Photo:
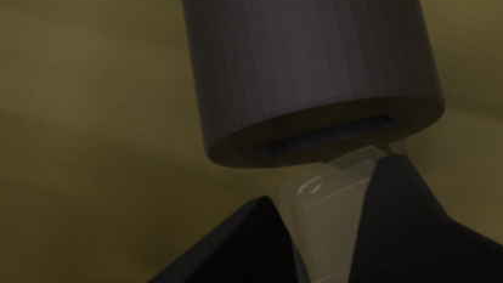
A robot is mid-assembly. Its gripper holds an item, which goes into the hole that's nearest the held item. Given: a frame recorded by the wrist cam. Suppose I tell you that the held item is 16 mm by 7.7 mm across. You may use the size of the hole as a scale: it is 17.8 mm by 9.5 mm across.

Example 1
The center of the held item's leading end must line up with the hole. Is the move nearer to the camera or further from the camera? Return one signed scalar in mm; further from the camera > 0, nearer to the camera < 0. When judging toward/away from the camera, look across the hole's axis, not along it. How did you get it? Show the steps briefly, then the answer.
Leading end at [333, 170], hole at [327, 136]
Gap along the axis ≈ 4.0 mm
Pushed straight in, it lands at [328, 142]
Its miss has a component of 6.1 px further from the camera
Scale that way ≈ 1.66 px/mm
Offset = 6.1 / 1.66 = 3.7 mm
Answer: -3.7

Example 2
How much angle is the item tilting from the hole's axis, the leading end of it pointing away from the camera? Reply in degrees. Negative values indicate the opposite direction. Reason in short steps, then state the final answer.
If it were straight, the item would be seen about 79° from end-on
It's seen about 64° from end-on
Its rear end leans 79 - 64 = 15° nearer to the camera, so its leading end points further from the camera
Answer: 15

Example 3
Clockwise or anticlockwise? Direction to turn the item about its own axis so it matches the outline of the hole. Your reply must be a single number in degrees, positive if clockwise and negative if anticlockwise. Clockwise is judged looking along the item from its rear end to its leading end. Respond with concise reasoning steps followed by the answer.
Across its leading end, its midline runs from [287, 193] to [382, 147]
Matched to the hole, that would run from [280, 188] to [388, 152]
So it's rolled about 15° anticlockwise
Answer: 15
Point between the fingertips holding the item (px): [342, 217]
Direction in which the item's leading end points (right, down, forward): [-0.19, -0.81, 0.55]
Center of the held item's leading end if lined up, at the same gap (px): [333, 165]
